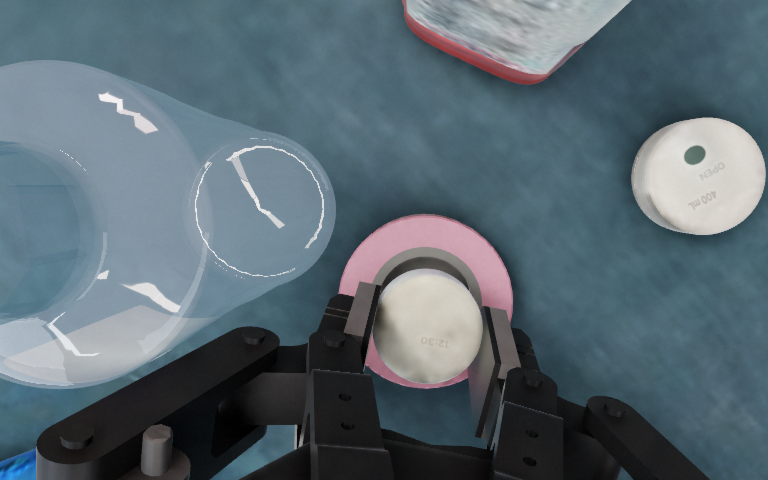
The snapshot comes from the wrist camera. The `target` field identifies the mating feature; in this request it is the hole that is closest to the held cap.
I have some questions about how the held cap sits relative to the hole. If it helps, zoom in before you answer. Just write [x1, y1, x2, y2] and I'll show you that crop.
[340, 220, 530, 410]
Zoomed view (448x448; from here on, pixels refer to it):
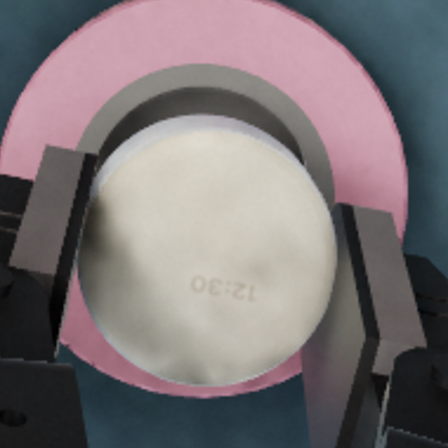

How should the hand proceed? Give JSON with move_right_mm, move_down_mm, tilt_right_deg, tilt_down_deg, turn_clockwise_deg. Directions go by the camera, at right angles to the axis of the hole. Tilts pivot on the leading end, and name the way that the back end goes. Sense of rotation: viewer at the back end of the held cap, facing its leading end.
{"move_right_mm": 0.1, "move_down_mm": 0.5, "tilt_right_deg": -2, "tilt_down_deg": 2, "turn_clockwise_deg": 0}
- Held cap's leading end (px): [201, 234]
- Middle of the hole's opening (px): [200, 196]
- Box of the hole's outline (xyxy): [90, 86, 311, 304]
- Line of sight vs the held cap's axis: 9.8°
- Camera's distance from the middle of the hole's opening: 24.0 cm
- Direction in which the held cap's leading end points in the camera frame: [0.01, -0.05, 1.00]
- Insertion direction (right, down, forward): [0.05, -0.08, 1.00]
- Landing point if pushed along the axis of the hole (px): [199, 193]
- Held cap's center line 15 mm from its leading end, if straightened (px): [202, 258]
